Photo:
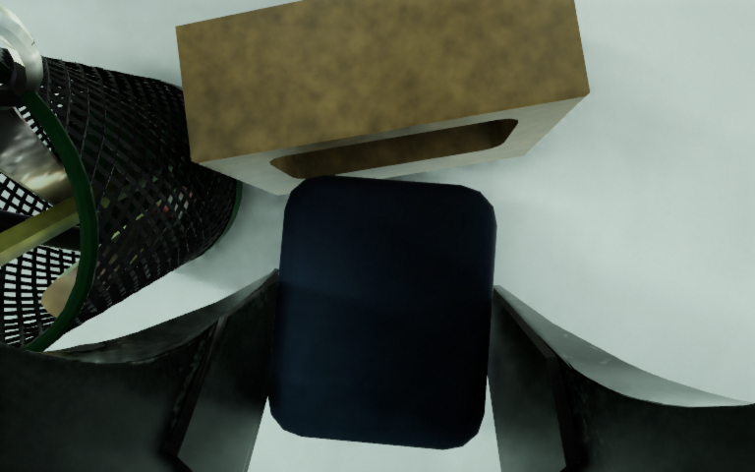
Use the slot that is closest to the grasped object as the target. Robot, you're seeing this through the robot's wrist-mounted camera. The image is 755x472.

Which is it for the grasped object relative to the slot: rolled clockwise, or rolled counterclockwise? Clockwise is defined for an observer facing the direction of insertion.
clockwise
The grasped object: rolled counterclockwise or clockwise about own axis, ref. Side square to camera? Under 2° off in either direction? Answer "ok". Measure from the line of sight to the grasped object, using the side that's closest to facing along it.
ok
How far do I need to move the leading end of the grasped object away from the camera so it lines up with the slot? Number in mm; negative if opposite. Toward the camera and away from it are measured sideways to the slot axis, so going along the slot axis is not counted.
-15
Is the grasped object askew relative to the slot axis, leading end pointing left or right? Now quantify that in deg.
right, 13°
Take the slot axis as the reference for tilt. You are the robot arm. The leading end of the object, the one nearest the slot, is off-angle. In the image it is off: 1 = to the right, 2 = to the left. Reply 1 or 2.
1
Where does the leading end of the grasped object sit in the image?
(392, 184)
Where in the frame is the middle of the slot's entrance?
(393, 153)
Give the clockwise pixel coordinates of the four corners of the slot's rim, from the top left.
(262, 159), (523, 115), (500, 147), (298, 180)
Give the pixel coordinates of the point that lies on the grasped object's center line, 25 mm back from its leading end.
(386, 259)
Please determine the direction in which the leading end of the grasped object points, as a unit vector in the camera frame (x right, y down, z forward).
[0.08, -1.00, 0.05]
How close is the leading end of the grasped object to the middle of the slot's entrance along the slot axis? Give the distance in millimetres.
7 mm
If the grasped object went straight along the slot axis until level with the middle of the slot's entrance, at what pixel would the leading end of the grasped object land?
(389, 164)
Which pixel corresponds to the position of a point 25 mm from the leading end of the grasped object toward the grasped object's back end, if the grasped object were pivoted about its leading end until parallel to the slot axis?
(403, 259)
